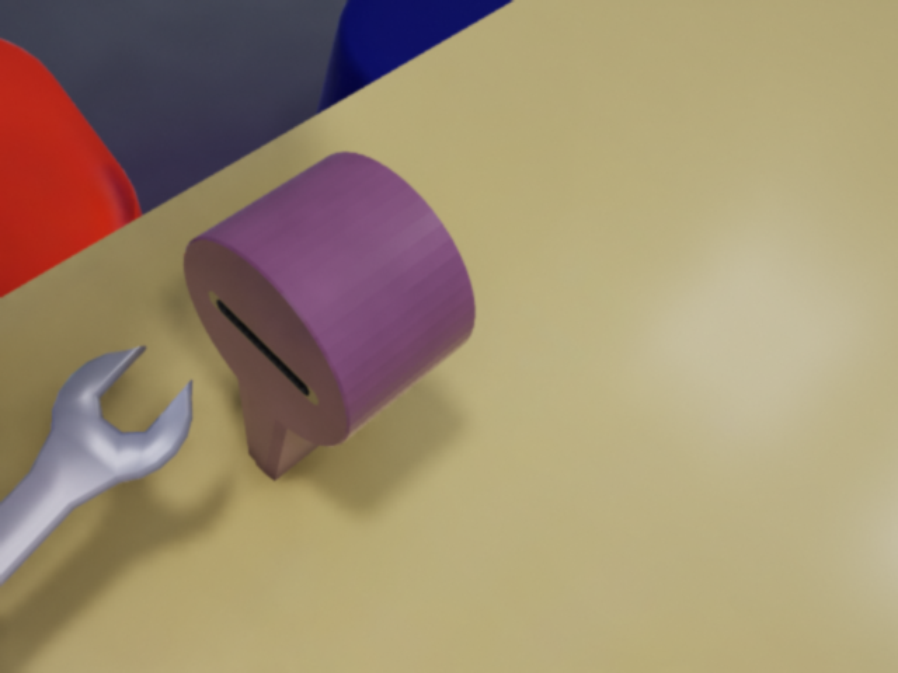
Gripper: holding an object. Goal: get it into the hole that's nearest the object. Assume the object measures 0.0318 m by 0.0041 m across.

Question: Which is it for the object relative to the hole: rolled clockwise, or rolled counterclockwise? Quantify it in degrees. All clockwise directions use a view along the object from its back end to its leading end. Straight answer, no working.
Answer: Clockwise, 1.4°

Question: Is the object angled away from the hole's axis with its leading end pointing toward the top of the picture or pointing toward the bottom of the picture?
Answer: Up

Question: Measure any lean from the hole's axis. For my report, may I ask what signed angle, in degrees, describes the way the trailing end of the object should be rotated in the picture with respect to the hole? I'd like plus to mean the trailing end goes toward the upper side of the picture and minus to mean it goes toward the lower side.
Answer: +12.3°

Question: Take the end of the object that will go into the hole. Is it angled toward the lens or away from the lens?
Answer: Toward the lens

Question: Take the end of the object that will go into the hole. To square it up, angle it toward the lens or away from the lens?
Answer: Away from the lens

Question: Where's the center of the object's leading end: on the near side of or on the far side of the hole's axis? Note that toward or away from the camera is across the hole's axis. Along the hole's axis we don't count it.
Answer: Far side

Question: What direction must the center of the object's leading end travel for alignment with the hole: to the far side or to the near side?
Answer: Near side
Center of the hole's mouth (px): [262, 347]
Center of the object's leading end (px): [170, 363]
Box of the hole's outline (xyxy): [216, 299, 309, 395]
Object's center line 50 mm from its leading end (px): [12, 531]
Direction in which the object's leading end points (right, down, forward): [0.60, -0.73, 0.34]
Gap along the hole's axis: 15.4 mm
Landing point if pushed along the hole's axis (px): [222, 328]
